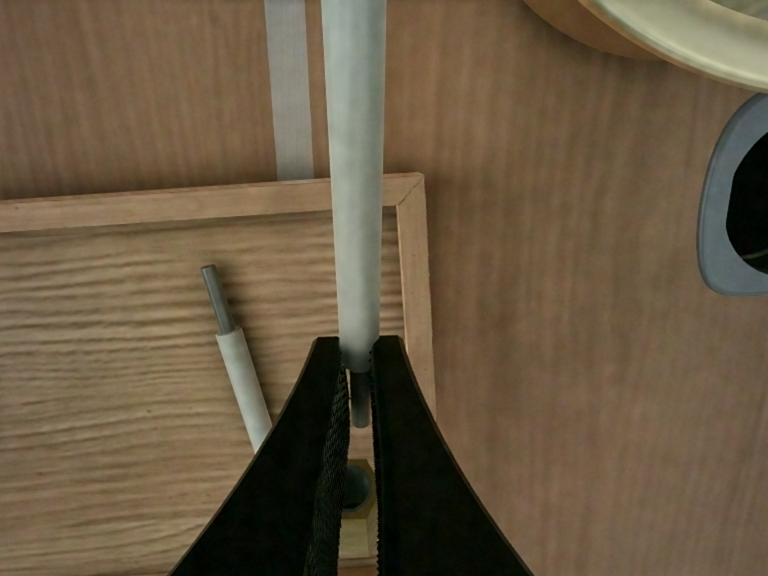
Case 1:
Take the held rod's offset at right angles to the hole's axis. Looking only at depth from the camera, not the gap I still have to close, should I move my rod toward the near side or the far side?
Toward the near side.
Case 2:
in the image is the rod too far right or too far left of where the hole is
too far right
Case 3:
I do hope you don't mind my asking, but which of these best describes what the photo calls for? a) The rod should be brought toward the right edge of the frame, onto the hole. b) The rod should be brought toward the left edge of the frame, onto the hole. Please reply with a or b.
b
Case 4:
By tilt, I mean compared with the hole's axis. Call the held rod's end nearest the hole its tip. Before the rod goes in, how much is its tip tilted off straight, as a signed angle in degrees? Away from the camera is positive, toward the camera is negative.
-10°
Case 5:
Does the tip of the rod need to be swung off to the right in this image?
Yes.
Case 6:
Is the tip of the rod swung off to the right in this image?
No.
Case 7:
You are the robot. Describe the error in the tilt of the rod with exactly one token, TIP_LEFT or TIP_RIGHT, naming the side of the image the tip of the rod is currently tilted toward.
TIP_LEFT
